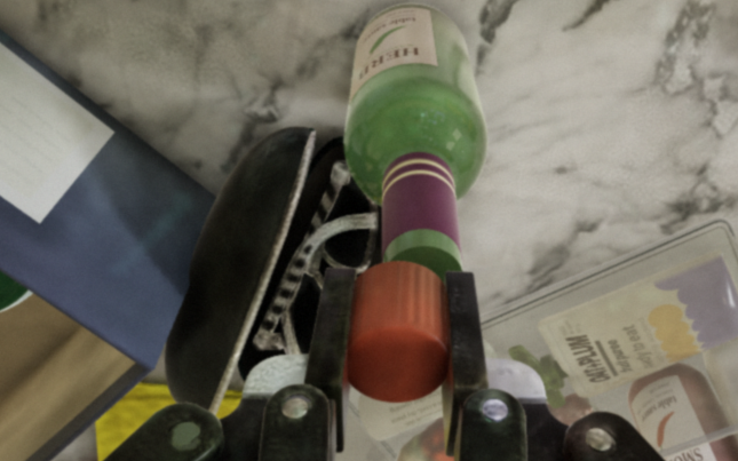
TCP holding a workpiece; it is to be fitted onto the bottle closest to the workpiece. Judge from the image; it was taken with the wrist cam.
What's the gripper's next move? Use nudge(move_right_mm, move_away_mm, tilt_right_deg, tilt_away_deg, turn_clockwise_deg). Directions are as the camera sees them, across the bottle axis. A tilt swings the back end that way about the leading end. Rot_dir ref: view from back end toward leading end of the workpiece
nudge(6.2, 2.0, 1, -1, 0)
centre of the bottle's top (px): (423, 279)
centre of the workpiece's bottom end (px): (398, 299)
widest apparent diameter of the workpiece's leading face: 99 px
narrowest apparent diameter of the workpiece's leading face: 76 px
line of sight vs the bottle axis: 38 degrees
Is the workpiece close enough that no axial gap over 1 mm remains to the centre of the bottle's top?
no
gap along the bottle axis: 10 mm
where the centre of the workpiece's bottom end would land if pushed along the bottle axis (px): (398, 273)
